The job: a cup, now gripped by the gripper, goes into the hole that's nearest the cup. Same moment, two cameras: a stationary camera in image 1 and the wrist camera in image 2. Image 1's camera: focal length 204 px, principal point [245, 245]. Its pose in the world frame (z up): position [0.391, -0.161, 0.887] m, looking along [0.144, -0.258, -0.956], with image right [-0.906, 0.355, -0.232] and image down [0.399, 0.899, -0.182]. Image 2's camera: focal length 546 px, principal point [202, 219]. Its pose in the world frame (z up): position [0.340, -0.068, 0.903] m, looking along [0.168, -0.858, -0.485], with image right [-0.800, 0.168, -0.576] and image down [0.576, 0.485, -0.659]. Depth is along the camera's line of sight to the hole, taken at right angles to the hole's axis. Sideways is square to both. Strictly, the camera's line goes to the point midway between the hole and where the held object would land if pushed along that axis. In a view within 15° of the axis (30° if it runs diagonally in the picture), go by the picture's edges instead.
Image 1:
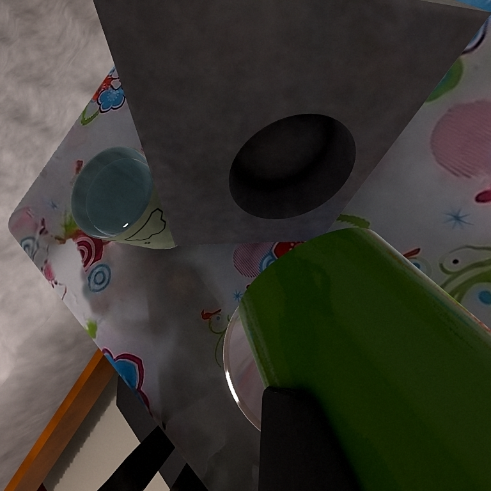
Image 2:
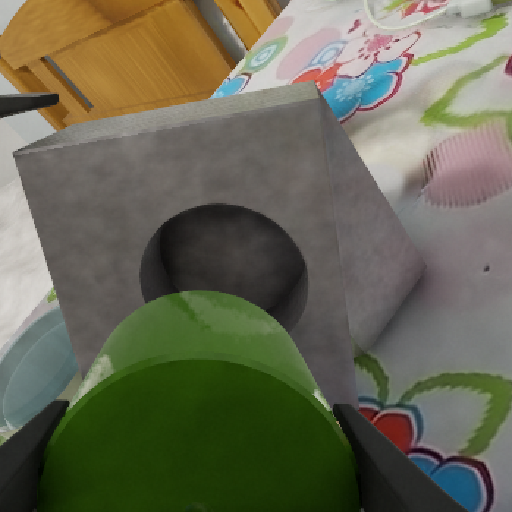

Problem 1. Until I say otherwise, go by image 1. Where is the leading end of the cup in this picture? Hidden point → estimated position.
[311, 288]
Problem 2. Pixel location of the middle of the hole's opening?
[290, 179]
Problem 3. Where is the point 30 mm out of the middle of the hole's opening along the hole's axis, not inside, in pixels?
[309, 237]
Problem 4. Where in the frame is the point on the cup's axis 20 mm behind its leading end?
[350, 347]
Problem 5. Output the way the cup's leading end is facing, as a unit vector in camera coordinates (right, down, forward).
[-0.33, -0.67, 0.66]
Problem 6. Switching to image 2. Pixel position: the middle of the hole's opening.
[222, 284]
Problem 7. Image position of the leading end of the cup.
[199, 398]
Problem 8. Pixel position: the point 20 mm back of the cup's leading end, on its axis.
[199, 438]
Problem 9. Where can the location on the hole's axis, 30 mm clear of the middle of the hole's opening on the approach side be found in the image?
[207, 336]
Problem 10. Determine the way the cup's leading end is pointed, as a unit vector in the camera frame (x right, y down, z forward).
[0.00, -0.07, 1.00]
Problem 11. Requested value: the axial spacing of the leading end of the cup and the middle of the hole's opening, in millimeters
46
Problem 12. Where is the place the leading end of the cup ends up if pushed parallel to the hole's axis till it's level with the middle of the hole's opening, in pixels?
[223, 305]
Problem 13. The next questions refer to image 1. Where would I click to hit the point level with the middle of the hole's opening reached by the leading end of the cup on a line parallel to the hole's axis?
[283, 192]
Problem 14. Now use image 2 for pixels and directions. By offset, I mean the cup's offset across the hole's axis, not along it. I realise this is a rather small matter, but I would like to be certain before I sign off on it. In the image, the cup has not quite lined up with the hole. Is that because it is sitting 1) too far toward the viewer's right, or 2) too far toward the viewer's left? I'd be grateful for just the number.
1
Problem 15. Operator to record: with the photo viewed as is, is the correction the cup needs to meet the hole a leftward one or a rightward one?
Leftward
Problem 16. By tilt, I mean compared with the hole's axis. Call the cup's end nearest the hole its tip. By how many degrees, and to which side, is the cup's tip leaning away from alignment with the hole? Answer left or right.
5.2 degrees, left
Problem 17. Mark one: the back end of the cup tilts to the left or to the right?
right
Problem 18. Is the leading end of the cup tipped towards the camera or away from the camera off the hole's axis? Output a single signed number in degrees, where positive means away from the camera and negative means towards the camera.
17.4
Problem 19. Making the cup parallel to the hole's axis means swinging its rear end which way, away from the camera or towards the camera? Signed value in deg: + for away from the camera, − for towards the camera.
17.4
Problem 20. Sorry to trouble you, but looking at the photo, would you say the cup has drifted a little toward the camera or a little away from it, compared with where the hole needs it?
away
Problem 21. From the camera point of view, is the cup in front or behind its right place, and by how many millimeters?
Behind, 7 mm
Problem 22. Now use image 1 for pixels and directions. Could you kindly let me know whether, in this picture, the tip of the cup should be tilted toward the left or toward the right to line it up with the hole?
The tip should be tilted toward the right.
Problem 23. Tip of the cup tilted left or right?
Left
